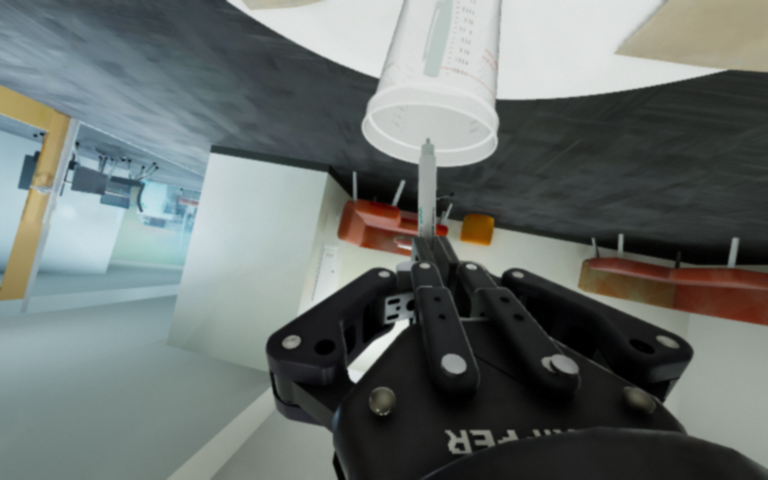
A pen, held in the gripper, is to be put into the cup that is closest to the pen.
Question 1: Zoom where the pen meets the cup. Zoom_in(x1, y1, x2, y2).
zoom_in(320, 0, 600, 280)
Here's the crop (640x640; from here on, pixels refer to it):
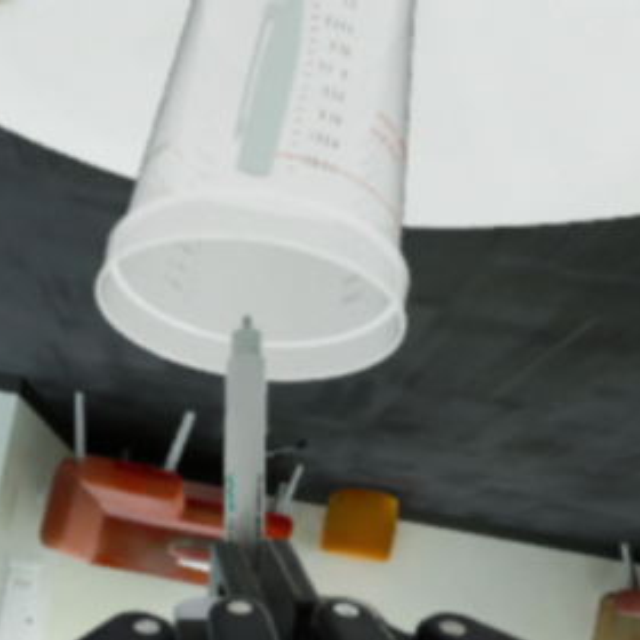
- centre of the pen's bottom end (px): (246, 315)
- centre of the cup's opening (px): (244, 324)
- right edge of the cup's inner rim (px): (393, 346)
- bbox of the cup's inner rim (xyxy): [99, 240, 399, 379]
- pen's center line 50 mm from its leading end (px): (244, 475)
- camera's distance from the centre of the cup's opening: 21.1 cm
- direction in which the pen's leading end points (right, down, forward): [0.04, -0.98, 0.20]

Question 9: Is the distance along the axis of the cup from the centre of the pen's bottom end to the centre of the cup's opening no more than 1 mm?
yes
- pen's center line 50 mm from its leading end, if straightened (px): (216, 478)
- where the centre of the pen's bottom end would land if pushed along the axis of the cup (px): (247, 314)

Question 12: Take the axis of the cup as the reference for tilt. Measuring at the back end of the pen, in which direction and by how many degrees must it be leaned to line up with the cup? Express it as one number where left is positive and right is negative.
+8.7°

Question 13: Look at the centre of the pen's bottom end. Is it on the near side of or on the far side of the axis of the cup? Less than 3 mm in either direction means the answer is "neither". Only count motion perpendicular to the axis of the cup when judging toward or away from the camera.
near side

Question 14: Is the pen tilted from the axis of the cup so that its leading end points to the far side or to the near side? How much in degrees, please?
far side, 7.4°

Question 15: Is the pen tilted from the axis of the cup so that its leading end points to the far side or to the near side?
far side
